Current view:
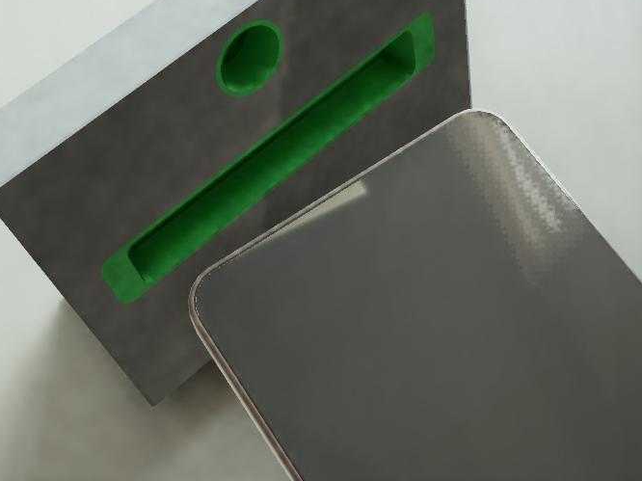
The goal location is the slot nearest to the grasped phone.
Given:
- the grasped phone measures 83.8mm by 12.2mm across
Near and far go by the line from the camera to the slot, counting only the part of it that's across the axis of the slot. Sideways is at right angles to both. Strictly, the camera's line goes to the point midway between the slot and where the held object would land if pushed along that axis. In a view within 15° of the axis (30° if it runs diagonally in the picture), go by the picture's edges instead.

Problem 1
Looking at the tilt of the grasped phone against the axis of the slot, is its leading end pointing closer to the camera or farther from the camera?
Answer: closer
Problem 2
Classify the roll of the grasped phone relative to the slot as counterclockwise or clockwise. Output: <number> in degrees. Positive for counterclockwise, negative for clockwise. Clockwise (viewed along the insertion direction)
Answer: -1
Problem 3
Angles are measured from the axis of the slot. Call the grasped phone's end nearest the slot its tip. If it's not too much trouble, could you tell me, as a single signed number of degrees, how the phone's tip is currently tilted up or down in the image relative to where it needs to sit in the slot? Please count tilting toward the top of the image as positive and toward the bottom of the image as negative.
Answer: +14°
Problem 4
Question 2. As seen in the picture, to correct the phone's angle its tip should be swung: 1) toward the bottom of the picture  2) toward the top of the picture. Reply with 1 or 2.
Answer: 1
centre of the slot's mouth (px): (282, 153)
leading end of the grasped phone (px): (334, 195)
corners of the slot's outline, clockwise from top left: (123, 250), (411, 26), (416, 71), (147, 286)
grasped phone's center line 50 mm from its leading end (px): (473, 382)
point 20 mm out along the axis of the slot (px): (338, 199)
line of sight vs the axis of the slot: 53°
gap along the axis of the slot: 18.4 mm
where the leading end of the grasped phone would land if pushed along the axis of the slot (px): (282, 153)
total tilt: 22°
